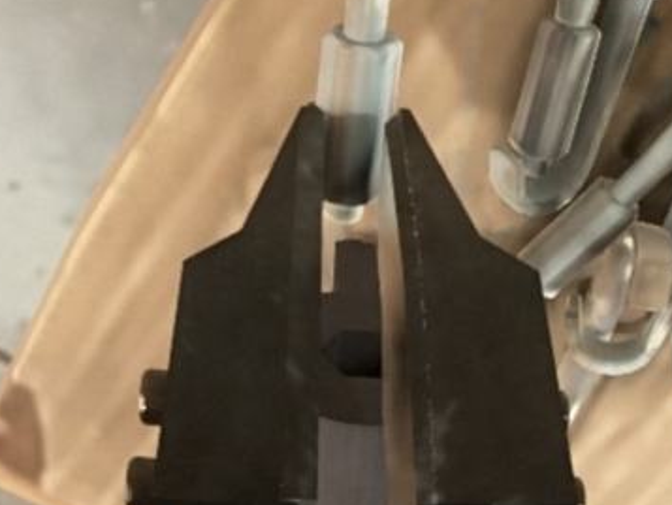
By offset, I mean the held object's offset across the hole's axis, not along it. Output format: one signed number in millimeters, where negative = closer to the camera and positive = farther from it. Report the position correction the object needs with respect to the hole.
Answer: 8.2

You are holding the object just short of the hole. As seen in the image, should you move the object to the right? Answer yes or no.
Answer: Yes

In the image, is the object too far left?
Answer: Yes
